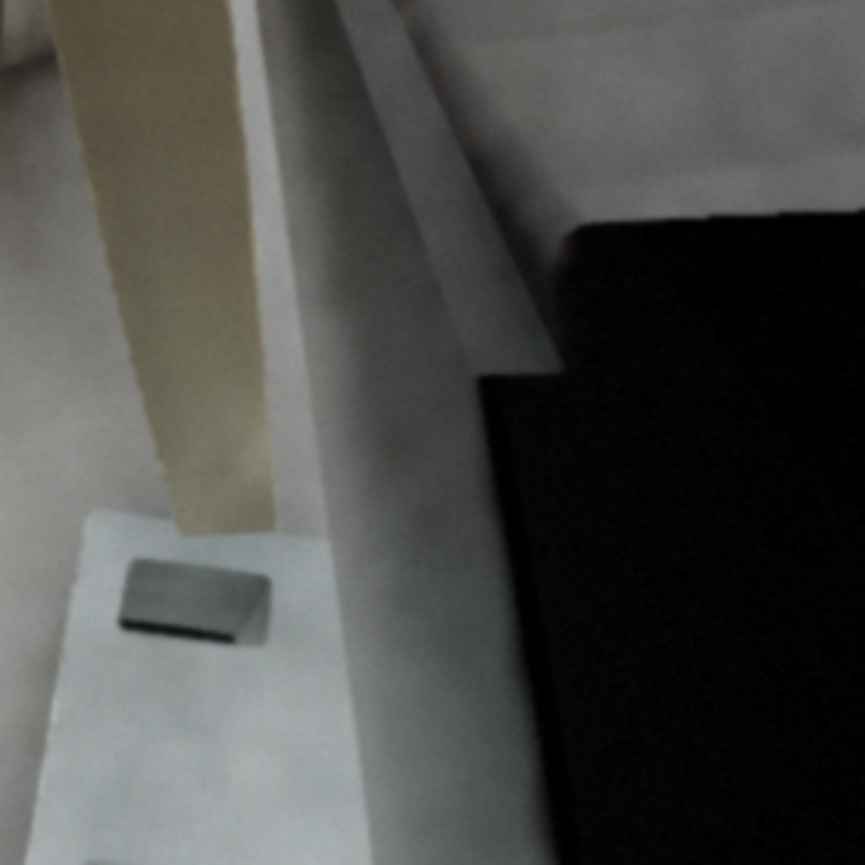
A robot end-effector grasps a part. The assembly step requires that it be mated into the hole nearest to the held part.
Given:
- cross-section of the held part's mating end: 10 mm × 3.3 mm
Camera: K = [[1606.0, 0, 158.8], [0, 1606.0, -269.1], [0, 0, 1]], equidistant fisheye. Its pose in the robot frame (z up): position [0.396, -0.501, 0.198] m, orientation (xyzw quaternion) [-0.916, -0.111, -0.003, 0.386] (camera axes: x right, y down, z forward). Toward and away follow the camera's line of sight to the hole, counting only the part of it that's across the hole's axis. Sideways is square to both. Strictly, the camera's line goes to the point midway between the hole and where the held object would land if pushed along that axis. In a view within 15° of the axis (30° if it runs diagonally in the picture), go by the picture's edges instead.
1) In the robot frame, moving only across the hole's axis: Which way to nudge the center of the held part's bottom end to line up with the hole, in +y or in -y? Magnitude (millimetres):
-y, 6.7 mm
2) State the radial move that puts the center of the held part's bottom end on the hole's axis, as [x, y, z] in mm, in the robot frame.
[-0.9, -6.7, 0.0]
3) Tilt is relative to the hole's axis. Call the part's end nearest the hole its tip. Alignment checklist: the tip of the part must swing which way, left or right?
left
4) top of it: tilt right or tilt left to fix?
right
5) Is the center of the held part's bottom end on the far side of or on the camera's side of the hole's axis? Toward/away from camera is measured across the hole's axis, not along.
far side
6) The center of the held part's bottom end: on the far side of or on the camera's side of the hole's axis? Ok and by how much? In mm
far side, 6.8 mm
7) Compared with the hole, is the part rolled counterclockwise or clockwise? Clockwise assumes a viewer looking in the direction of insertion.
counterclockwise
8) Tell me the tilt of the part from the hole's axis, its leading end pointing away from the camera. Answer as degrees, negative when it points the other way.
-1
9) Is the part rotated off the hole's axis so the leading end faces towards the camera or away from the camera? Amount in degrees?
towards, 1°
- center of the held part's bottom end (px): [228, 520]
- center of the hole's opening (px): [196, 601]
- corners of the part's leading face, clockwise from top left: [177, 508], [278, 502], [280, 531], [178, 537]
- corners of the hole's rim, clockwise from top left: [127, 554], [274, 574], [266, 648], [116, 628]
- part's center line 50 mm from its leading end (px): [178, 239]
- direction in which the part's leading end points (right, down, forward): [0.10, 0.78, 0.62]
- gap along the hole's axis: 7.6 mm
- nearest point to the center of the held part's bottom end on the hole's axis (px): [205, 582]
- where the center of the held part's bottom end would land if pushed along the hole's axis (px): [218, 541]
